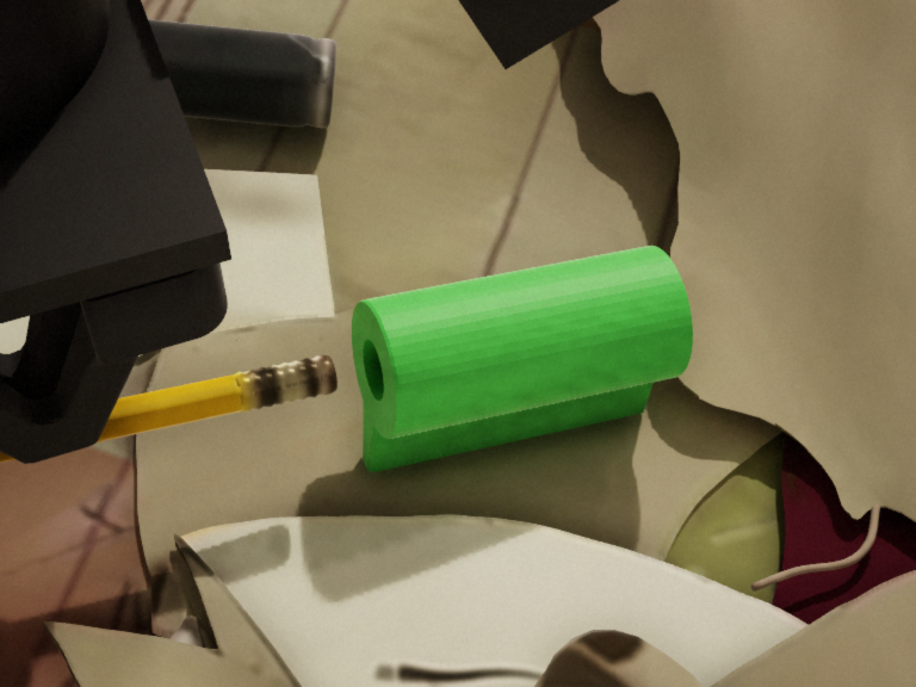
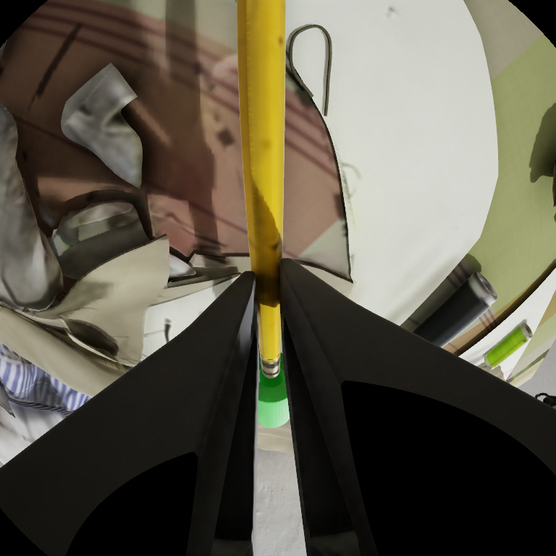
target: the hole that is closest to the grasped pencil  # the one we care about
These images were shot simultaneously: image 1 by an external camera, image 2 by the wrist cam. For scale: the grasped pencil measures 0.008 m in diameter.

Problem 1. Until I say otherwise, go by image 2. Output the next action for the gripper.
It's lined up and straight, so slide it straight in.
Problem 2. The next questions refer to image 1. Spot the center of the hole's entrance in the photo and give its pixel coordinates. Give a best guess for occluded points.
[373, 370]
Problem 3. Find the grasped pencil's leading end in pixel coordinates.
[331, 373]
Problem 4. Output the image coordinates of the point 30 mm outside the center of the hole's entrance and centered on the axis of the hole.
[225, 400]
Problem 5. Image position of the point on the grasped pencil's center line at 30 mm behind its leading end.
[181, 405]
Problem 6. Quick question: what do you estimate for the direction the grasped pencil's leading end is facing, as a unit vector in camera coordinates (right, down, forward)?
[0.93, -0.20, 0.31]
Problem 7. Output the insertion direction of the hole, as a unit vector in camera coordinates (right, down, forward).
[0.93, -0.19, 0.31]
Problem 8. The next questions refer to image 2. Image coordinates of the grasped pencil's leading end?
[271, 371]
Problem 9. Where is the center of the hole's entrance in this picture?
[270, 375]
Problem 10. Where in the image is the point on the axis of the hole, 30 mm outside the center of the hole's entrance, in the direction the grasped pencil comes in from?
[269, 345]
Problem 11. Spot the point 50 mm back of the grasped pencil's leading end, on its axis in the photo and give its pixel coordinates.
[267, 298]
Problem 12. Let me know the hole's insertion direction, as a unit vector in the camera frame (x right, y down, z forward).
[-0.01, 0.71, 0.71]
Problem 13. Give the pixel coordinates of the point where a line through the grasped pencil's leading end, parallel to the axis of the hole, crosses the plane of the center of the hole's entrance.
[271, 378]
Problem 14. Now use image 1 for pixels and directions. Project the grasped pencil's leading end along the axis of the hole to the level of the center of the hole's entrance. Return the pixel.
[373, 364]
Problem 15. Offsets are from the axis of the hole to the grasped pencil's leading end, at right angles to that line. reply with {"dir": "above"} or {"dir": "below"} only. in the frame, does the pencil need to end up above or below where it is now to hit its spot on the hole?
{"dir": "below"}
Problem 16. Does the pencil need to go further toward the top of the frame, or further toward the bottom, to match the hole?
Further toward the bottom
